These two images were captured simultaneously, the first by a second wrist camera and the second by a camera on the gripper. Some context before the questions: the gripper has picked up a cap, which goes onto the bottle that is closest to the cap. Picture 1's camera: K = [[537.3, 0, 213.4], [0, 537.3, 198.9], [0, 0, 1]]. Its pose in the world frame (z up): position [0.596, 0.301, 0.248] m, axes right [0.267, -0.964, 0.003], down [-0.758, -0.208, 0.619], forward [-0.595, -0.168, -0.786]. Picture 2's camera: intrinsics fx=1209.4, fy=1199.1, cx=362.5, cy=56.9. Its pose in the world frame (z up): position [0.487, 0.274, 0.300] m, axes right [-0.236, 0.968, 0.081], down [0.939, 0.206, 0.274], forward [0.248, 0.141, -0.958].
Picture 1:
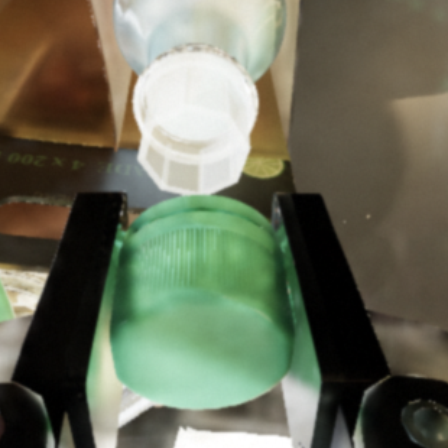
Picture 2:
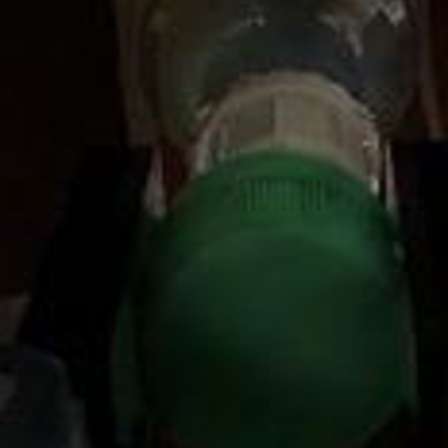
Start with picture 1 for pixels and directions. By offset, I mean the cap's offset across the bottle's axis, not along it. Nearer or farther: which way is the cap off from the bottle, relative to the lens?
Farther
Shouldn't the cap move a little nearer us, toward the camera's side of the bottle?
Yes
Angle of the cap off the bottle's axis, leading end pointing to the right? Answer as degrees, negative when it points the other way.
-1
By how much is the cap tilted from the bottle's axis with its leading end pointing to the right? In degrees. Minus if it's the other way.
-1
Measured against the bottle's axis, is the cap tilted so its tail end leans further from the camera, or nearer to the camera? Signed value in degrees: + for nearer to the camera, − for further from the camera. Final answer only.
0
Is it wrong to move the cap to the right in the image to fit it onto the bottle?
Yes
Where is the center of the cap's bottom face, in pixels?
(200, 256)
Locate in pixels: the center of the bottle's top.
(193, 153)
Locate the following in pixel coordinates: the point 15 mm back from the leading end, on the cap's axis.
(201, 335)
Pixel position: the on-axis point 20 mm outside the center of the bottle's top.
(189, 225)
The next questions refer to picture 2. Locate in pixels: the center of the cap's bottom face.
(276, 261)
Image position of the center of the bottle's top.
(289, 211)
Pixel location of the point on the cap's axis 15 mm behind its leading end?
(274, 334)
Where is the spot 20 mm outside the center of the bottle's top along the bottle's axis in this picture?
(293, 287)
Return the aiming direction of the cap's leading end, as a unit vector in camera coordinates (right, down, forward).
[-0.06, -0.28, 0.96]
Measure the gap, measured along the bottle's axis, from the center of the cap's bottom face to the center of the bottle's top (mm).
23 mm
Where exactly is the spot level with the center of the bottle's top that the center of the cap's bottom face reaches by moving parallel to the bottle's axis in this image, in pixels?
(273, 180)
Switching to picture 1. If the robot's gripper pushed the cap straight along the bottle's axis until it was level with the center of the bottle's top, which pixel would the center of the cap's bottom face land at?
(202, 172)
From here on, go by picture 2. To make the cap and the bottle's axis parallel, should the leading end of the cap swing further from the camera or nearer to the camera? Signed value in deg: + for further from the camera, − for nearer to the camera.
0
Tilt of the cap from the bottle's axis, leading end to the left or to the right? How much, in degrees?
right, 1°
